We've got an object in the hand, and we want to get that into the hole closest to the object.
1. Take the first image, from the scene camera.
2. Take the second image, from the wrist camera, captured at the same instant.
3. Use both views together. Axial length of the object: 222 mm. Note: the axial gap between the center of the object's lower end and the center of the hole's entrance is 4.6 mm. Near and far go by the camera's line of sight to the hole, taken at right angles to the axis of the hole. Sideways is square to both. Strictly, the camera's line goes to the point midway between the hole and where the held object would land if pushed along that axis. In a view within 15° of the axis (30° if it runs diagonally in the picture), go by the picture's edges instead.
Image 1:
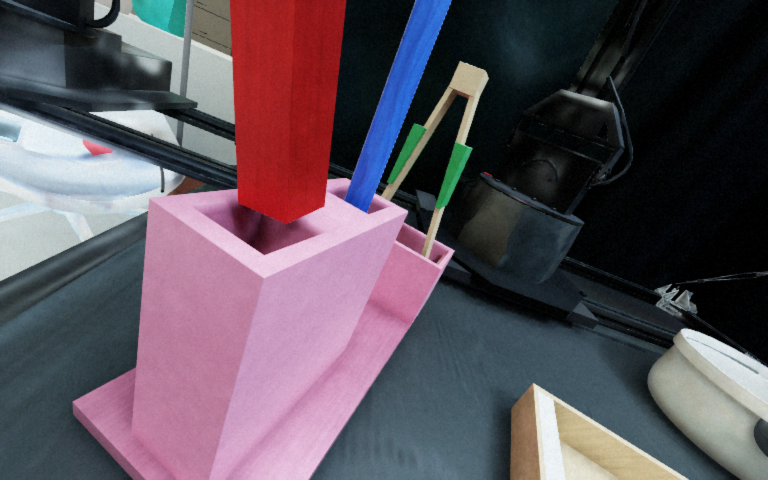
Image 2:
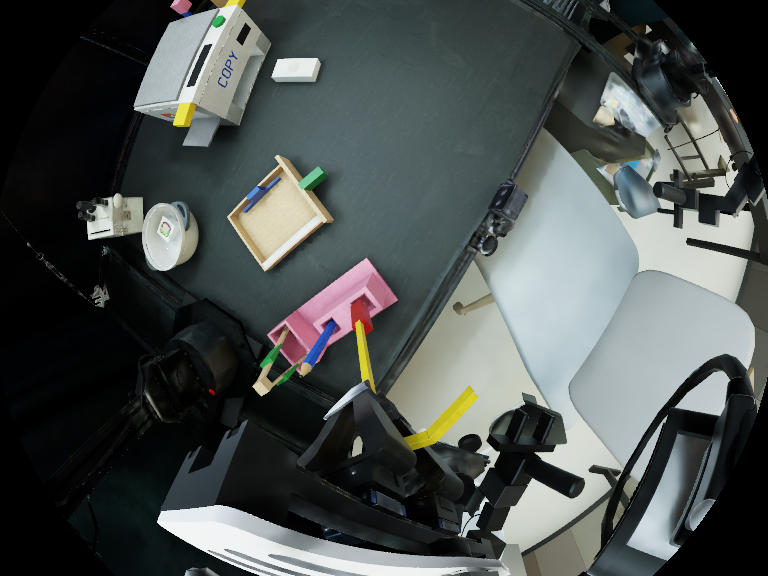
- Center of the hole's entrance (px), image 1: [264, 220]
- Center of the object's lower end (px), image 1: [283, 205]
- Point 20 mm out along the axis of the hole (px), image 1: [283, 143]
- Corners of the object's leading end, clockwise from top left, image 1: [237, 203], [281, 189], [325, 207], [286, 225]
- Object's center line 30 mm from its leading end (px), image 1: [288, 73]
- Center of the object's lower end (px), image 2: [359, 307]
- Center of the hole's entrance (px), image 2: [362, 305]
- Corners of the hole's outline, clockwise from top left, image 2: [350, 303], [364, 293], [375, 307], [361, 317]
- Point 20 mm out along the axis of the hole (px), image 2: [360, 311]
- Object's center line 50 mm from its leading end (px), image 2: [362, 324]
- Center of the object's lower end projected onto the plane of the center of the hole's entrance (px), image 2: [359, 305]
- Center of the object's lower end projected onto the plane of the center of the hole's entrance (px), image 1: [279, 221]
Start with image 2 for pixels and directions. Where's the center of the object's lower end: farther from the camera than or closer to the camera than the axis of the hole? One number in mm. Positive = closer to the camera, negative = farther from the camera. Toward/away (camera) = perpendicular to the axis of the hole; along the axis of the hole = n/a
-1.9
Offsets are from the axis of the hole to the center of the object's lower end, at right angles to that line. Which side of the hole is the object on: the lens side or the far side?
the far side
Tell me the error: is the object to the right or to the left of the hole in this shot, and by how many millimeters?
To the left, 3.2 millimeters
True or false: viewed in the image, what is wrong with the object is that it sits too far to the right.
False
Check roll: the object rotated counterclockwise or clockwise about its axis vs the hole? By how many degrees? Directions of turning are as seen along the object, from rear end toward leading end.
Counterclockwise, 1°
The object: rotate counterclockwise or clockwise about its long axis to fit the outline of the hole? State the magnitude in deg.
Clockwise, 1°
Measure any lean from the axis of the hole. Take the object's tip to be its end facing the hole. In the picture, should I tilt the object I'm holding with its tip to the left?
No
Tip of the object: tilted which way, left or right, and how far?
11° to the left
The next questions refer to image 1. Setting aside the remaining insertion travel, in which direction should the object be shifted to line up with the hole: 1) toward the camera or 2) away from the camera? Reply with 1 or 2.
1
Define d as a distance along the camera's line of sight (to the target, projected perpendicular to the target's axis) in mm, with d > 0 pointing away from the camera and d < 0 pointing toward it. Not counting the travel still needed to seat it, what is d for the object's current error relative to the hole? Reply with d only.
1.4
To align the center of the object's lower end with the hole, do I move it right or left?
Left
